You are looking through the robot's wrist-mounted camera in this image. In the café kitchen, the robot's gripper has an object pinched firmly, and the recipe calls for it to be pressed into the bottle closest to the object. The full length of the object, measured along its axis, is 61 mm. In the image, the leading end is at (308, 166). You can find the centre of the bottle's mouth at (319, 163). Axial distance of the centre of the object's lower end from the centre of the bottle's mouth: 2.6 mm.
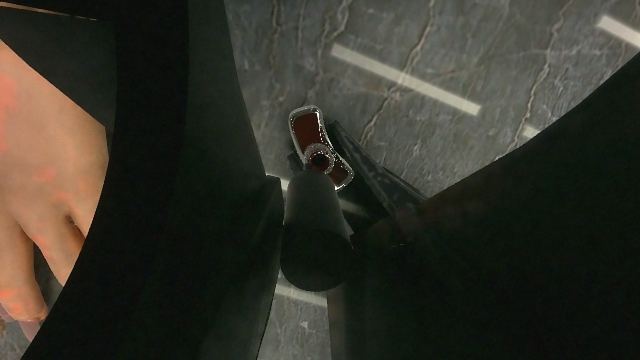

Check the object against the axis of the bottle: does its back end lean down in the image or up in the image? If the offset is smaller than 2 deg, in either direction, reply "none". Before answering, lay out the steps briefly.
Leading end at (308, 166)
50 mm back along its center line: (314, 233)
If it were straight, that would be at (313, 222)
The difference has a component of 11.8 px down in the image
At about 3.89 px/mm, that's 11.8 / 3.89 = 3.0 mm
Its back end leans asin(3.0 / 50) = 3° that way, so its leading end points up in the image
Answer: down
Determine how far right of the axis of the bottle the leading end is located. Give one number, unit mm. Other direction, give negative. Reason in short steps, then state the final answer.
Leading end at (308, 166), bottle at (319, 163)
Gap along the axis ≈ 2.6 mm
Pushed straight in, it lands at (308, 164)
Its miss has a component of 11.6 px left
Scale that way ≈ 2.5 px/mm
Offset = 11.6 / 2.5 = 4.6 mm
Answer: -4.6
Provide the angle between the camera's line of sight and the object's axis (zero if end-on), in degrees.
19 deg
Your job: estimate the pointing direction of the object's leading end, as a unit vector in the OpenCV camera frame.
[-0.06, -0.36, 0.93]
